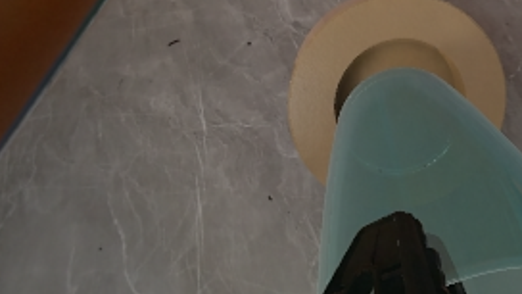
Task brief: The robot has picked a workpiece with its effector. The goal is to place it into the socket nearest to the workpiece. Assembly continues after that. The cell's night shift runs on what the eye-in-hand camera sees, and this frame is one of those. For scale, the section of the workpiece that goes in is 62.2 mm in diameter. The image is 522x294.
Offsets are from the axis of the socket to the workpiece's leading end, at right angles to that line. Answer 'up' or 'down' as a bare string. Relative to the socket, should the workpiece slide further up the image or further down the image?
up

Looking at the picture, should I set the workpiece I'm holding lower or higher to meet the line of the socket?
higher

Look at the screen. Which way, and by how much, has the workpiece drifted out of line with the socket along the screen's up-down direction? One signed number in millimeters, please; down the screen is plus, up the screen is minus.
+5 mm

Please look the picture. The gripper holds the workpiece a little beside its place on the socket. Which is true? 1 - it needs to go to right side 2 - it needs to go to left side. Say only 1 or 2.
1

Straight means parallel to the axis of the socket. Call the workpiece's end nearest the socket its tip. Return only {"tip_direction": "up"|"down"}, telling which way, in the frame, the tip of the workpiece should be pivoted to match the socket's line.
{"tip_direction": "down"}

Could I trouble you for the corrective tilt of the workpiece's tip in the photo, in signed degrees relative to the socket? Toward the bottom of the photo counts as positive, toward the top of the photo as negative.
+12°

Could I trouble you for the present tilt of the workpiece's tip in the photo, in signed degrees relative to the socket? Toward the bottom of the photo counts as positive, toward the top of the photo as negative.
-12°
